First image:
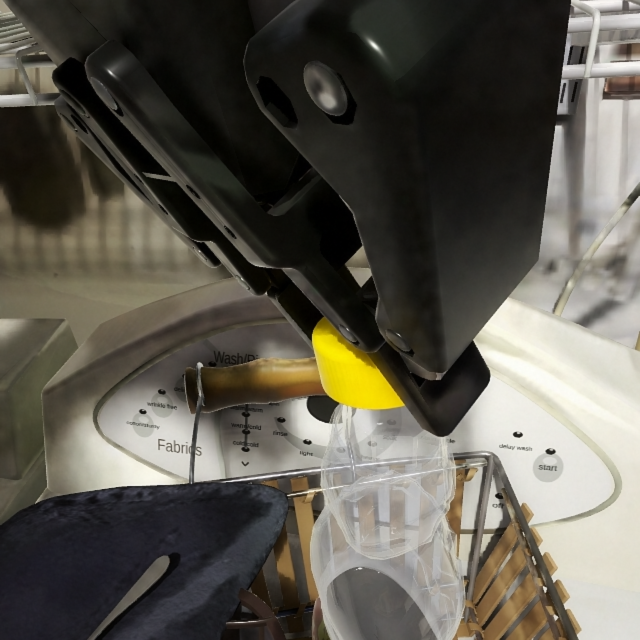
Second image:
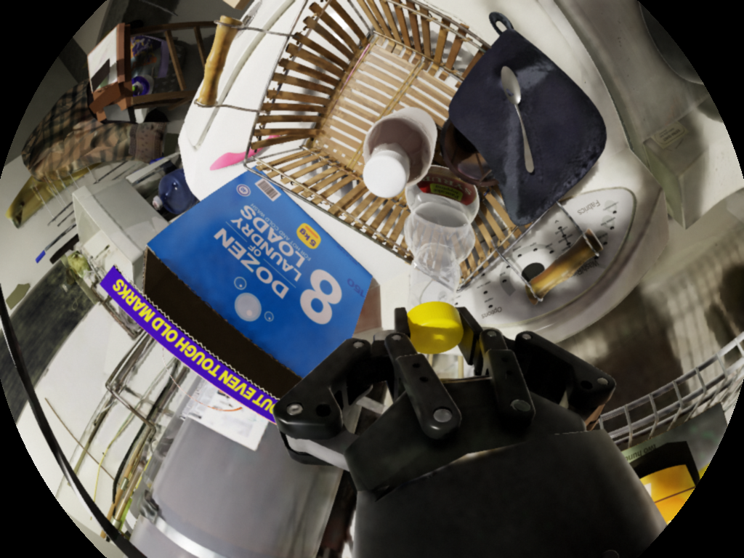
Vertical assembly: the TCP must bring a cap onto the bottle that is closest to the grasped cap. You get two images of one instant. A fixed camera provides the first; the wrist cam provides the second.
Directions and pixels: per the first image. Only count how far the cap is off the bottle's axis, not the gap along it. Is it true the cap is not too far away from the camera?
No
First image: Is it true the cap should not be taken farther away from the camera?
Yes
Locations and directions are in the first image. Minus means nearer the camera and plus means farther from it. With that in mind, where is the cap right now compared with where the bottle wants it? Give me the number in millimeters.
+1.7 mm
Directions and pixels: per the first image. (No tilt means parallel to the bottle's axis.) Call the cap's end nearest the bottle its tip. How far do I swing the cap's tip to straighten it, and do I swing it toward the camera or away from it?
11°, away from the camera
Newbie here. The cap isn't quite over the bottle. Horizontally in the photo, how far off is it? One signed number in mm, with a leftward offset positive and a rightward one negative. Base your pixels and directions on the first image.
+2.5 mm
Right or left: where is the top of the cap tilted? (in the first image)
left
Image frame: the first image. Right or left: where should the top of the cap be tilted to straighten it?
right
